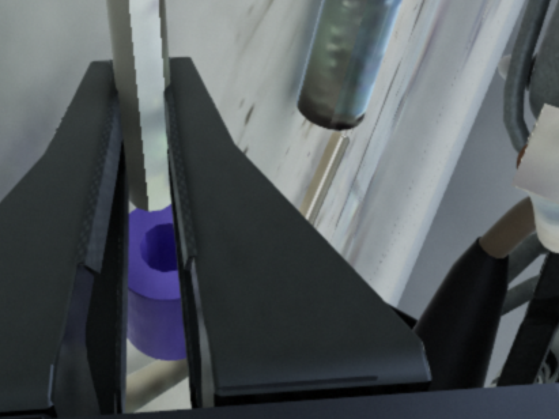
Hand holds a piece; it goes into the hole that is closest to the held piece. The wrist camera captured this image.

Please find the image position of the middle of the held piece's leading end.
(152, 191)
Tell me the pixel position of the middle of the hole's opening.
(167, 247)
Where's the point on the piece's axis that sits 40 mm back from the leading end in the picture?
(137, 22)
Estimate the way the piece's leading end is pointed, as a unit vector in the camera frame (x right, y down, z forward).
[0.03, 0.78, 0.63]
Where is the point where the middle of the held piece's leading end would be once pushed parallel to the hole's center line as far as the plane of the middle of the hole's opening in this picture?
(156, 236)
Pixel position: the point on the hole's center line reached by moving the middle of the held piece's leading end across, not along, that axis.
(164, 202)
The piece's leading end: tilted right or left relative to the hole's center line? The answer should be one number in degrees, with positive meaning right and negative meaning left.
0
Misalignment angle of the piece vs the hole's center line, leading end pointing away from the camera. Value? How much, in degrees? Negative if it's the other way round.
-8
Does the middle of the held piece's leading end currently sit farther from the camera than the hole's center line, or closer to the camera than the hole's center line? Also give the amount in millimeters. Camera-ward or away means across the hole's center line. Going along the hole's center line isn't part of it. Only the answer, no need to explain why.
farther, 2.5 mm
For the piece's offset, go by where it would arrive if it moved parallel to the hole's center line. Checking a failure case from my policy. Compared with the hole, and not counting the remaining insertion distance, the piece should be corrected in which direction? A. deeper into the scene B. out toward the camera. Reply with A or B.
B
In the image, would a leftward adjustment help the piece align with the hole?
No
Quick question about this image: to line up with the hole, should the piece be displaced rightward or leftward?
It should be displaced rightward.
